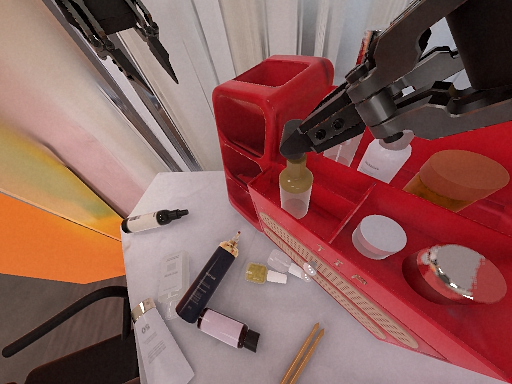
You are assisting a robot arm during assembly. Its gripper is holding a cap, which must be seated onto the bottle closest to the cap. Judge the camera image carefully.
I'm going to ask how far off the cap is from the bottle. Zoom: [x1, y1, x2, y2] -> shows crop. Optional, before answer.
[240, 110, 340, 210]
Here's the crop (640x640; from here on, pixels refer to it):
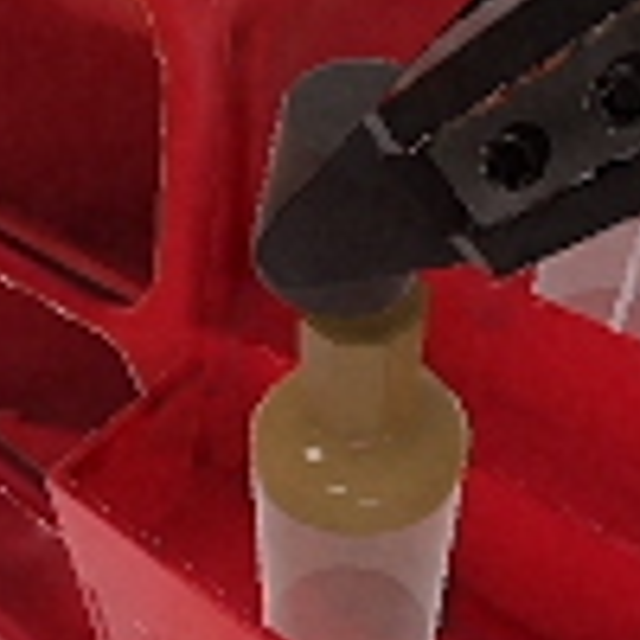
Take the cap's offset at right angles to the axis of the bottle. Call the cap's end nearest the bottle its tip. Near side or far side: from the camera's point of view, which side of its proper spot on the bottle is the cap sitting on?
Far side
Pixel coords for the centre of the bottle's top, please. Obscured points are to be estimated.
(363, 302)
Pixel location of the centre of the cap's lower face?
(330, 262)
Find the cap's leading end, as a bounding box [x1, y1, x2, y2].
[249, 207, 412, 322]
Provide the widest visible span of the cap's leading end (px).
165 px
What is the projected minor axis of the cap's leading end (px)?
112 px
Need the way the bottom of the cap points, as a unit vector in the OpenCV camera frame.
[-0.05, 0.53, 0.84]
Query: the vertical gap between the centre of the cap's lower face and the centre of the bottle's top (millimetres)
4 mm
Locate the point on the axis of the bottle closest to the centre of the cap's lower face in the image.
(364, 276)
